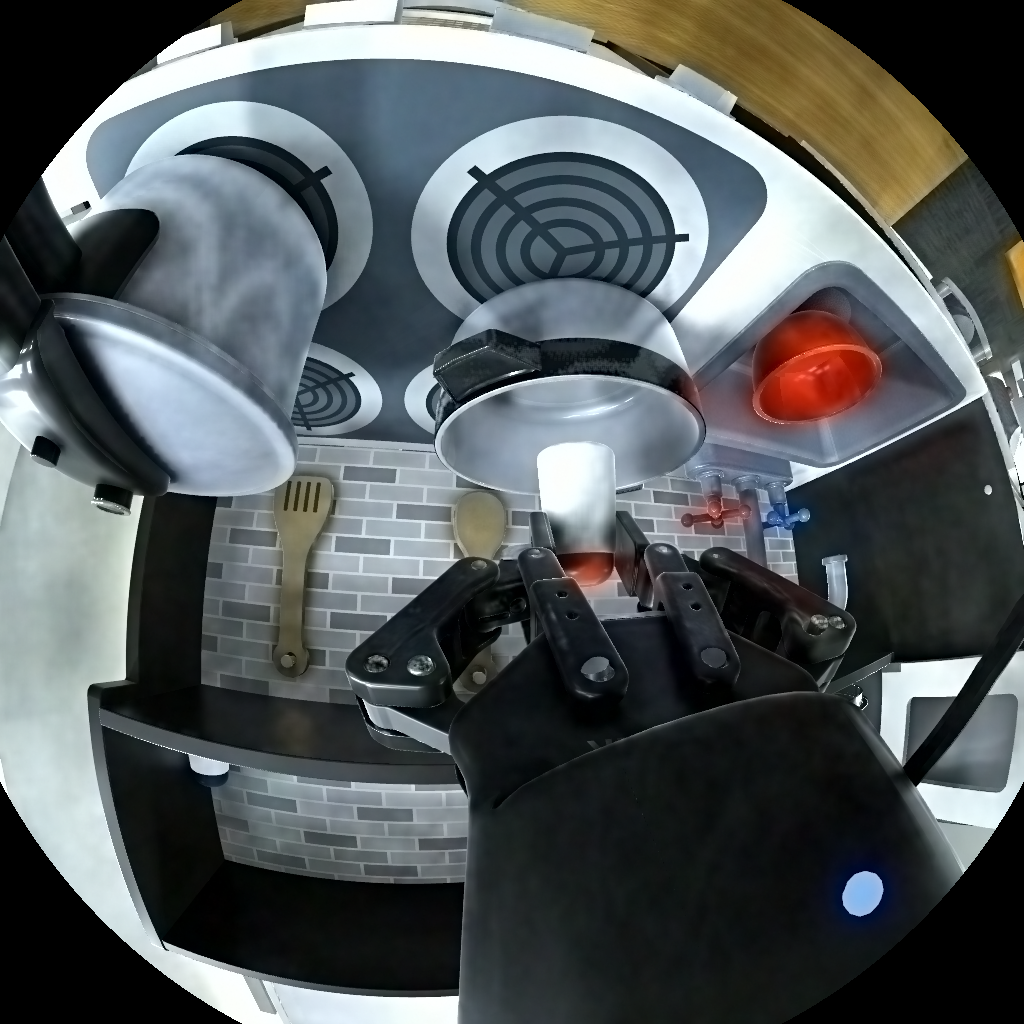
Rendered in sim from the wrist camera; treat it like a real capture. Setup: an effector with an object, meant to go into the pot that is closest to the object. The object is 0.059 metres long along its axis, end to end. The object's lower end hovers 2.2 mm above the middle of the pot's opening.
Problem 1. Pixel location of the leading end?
(575, 453)
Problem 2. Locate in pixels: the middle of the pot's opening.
(571, 454)
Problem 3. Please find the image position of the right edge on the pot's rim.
(695, 448)
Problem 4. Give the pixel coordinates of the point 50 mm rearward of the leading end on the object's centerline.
(581, 566)
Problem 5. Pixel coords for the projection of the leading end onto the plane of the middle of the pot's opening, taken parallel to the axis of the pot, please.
(575, 449)
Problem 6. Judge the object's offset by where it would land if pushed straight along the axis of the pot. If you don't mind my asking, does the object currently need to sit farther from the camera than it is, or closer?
farther
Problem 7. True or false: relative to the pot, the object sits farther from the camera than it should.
False
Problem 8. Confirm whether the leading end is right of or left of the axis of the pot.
Right
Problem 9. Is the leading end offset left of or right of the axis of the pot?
Right
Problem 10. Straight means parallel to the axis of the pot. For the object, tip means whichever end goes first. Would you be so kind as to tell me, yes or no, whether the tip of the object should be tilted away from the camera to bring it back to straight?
Yes
